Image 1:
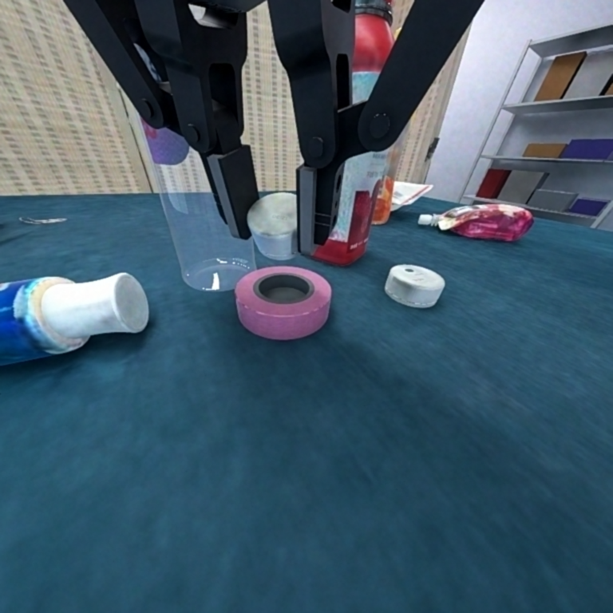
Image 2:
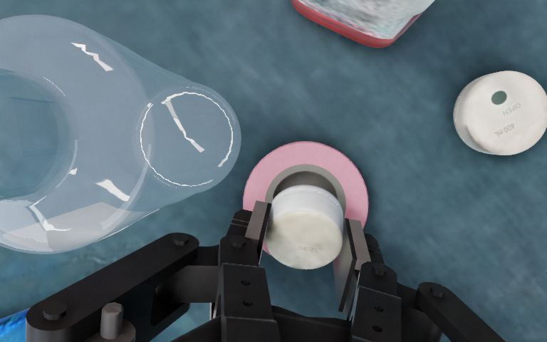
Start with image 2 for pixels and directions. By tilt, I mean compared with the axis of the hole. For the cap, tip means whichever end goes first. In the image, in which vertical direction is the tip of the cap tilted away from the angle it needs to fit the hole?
Up
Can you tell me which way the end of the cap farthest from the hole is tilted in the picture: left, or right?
Left
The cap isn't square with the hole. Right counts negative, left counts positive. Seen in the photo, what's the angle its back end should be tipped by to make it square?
-3.5°
